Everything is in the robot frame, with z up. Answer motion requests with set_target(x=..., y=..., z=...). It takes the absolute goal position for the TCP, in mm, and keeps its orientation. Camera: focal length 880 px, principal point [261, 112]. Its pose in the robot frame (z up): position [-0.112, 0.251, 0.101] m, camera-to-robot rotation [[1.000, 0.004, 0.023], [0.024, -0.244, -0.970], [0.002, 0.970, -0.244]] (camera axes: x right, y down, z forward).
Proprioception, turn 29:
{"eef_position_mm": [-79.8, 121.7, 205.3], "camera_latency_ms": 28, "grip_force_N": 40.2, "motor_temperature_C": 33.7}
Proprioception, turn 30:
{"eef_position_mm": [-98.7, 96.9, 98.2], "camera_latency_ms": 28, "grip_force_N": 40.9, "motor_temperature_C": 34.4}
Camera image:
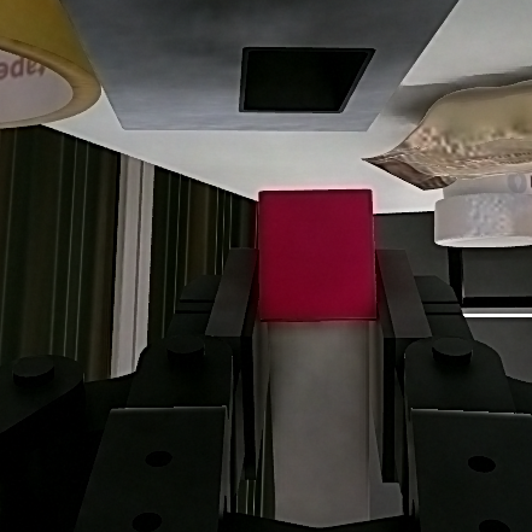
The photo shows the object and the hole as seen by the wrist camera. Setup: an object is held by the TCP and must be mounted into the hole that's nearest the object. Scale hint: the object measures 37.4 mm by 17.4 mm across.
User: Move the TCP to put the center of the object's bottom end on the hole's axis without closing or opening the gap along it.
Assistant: set_target(x=-100.8, y=90.7, z=98.2)

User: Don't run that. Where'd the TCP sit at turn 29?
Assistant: [-79.8, 121.7, 205.3]
